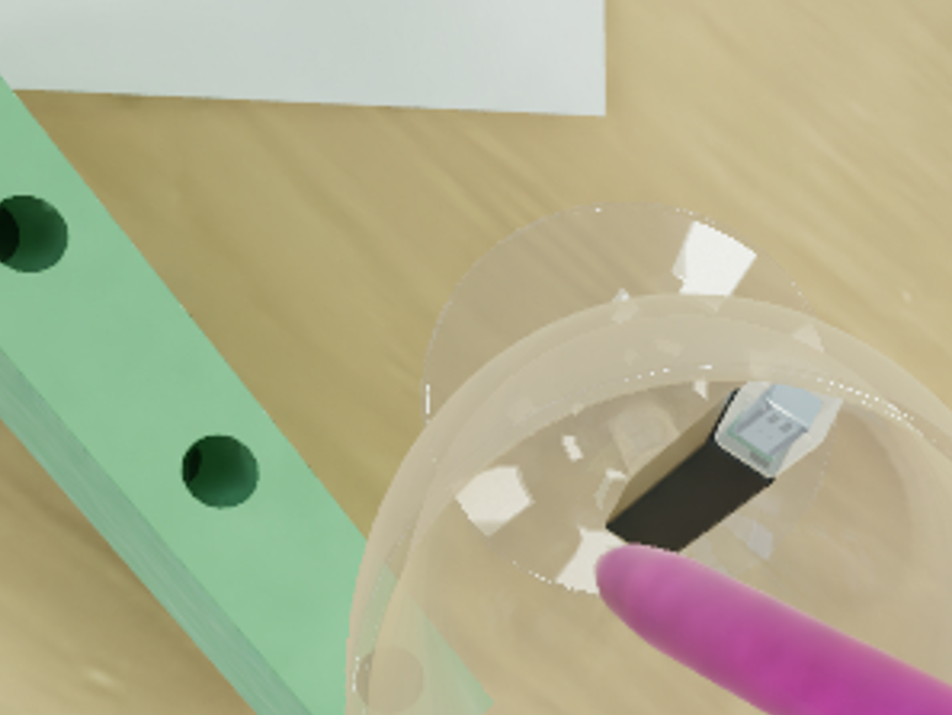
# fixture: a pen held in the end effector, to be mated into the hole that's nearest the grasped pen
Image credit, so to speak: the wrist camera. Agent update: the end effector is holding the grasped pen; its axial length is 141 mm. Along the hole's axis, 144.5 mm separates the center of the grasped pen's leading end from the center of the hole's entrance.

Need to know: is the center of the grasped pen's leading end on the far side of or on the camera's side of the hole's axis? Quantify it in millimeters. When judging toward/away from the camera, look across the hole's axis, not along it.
6 mm to the camera's side
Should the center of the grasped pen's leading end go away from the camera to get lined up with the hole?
yes
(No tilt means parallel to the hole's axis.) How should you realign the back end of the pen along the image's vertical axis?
Tilt it up
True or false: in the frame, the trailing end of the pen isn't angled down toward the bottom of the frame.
False
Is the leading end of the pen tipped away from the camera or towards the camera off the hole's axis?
away
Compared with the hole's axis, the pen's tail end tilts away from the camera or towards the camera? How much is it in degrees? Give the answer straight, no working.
2° towards
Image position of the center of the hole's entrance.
(220, 471)
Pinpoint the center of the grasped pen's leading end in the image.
(606, 566)
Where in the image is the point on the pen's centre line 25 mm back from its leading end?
(707, 620)
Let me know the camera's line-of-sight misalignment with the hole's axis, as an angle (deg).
17
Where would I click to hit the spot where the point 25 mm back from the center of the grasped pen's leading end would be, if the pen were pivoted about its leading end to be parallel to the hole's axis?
(724, 597)
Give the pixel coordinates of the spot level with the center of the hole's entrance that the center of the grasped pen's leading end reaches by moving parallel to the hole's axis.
(183, 453)
